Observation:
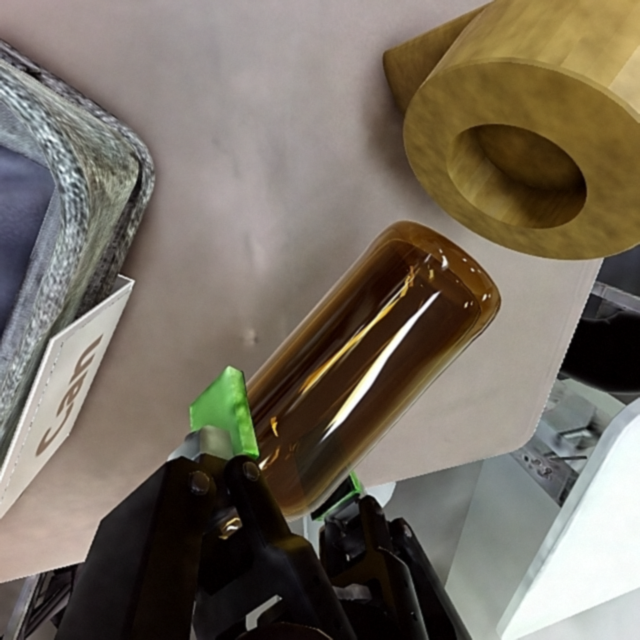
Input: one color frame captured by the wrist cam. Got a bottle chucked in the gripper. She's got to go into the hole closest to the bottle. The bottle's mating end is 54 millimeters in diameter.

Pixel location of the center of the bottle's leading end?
(448, 261)
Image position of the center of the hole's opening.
(508, 182)
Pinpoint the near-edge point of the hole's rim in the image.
(542, 135)
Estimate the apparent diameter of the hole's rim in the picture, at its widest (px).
148
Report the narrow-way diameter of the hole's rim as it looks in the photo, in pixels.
95
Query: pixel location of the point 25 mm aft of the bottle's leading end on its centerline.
(403, 310)
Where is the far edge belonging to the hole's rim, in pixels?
(484, 213)
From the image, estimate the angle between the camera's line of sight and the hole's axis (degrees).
56
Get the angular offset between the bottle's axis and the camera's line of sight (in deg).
74
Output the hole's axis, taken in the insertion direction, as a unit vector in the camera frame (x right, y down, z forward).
[0.60, -0.80, 0.04]
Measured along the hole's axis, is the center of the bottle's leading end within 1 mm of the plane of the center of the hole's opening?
no
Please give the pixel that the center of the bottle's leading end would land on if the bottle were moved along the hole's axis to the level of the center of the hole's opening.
(507, 180)
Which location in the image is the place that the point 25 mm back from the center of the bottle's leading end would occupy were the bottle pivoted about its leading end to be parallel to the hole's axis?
(410, 313)
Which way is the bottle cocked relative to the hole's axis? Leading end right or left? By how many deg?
6° right
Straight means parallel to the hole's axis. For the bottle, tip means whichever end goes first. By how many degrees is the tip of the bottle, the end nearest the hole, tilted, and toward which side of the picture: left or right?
6° to the right
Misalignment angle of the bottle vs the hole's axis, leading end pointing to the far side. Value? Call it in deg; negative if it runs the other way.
-5
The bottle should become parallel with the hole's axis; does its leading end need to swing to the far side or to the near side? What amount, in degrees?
5° to the far side
